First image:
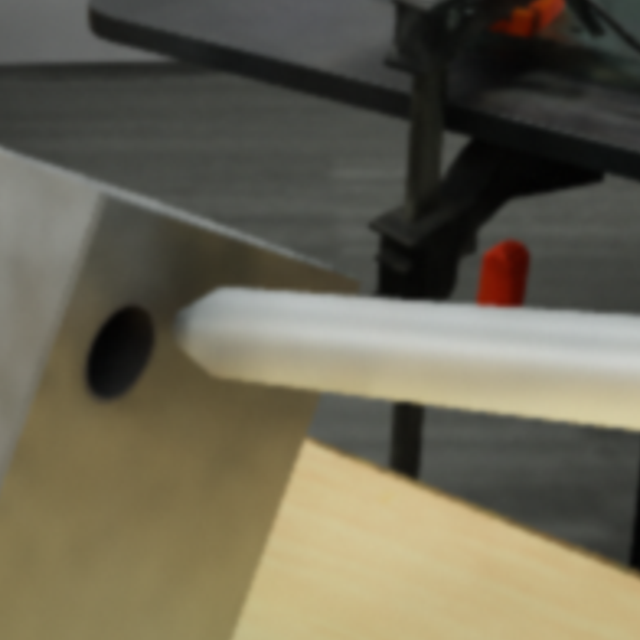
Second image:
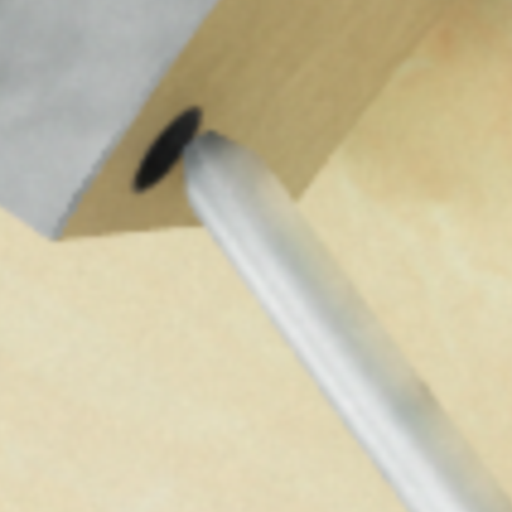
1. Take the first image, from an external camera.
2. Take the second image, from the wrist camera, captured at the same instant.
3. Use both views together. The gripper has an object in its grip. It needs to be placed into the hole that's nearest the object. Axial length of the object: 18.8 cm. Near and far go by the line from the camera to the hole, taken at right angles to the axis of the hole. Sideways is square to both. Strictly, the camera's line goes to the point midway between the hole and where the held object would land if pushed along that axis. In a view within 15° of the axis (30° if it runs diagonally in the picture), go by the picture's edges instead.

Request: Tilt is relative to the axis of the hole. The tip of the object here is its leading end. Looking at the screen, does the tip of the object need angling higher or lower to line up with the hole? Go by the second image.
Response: Lower

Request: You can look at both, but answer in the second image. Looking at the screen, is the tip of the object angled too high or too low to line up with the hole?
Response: Too high

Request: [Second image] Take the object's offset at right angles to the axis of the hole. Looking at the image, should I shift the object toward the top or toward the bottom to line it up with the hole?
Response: Shift it toward the bottom of the image.

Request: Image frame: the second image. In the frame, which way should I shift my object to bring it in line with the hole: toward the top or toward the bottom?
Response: bottom

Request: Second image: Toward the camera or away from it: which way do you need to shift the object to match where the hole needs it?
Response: Away

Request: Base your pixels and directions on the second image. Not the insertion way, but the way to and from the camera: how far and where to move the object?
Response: 4 mm farther from the camera

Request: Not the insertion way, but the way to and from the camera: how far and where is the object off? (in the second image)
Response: 4 mm too close to the camera
